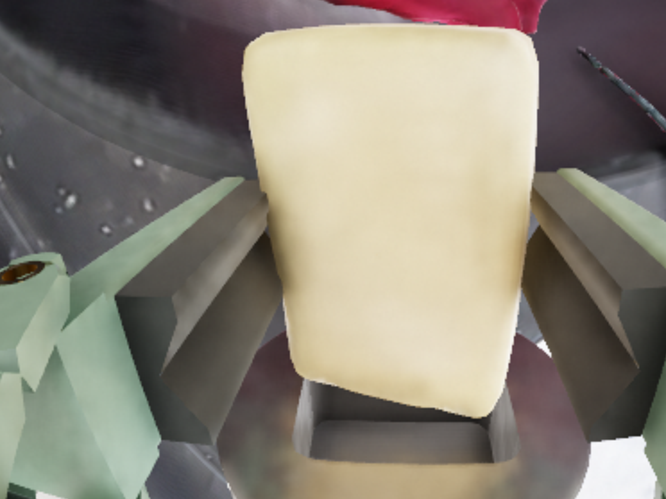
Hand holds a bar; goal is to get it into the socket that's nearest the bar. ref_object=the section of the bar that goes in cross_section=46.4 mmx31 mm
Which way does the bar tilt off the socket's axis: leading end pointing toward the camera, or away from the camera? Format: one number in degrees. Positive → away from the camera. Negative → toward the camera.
0
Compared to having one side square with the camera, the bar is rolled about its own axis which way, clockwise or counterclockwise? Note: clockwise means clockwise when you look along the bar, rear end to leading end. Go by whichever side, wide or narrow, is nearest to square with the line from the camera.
Clockwise
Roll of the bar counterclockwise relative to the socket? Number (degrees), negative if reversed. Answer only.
-19
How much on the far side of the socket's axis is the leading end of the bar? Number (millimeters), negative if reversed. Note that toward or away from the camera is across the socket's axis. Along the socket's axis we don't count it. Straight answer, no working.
9.9
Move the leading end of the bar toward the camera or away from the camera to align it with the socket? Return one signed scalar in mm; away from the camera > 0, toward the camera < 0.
-9.9
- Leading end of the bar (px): (406, 363)
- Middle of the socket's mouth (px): (406, 406)
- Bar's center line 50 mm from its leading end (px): (403, 149)
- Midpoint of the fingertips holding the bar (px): (401, 223)
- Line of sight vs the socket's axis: 43°
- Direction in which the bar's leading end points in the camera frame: [0.04, 0.89, 0.45]
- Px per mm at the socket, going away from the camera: 3.3
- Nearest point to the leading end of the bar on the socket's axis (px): (407, 394)
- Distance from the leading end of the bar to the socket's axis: 9.9 mm
